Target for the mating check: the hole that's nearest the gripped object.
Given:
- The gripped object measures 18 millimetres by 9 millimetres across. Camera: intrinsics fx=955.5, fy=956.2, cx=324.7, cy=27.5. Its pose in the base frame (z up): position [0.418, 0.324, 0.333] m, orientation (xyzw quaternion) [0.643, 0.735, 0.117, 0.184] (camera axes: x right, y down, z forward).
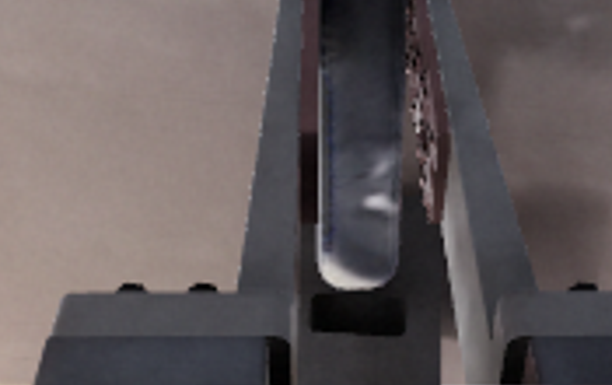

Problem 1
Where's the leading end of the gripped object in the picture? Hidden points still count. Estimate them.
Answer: (356, 279)

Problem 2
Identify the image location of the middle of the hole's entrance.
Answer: (357, 314)

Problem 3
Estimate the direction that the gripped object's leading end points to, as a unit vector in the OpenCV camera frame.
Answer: [0.00, 0.91, 0.41]

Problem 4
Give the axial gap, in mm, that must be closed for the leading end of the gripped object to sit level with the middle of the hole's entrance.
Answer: 2.6 mm

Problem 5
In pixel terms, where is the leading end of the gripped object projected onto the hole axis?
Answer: (357, 304)

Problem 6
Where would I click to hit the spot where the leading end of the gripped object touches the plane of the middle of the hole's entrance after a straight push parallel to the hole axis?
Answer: (356, 289)

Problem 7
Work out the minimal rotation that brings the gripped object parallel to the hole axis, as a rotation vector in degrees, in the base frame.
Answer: [0, 0, 1]

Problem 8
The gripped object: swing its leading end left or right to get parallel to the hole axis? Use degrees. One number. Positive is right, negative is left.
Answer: 1

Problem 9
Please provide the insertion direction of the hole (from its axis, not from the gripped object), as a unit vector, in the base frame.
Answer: [0.99, 0.12, 0.00]

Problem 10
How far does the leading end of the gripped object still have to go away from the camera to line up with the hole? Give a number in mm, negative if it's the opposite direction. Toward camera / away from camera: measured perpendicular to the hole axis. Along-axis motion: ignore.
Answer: -8.4

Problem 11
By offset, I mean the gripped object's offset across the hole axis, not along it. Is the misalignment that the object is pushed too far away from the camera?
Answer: Yes

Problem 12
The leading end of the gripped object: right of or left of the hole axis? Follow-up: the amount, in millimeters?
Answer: Left, 0.1 mm

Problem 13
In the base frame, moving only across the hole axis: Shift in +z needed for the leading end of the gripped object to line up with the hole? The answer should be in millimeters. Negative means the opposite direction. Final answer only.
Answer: 8.4

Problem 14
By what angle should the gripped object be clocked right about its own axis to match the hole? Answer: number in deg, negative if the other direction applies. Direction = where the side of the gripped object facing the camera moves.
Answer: -8

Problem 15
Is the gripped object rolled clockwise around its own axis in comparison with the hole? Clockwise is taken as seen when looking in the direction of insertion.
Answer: No
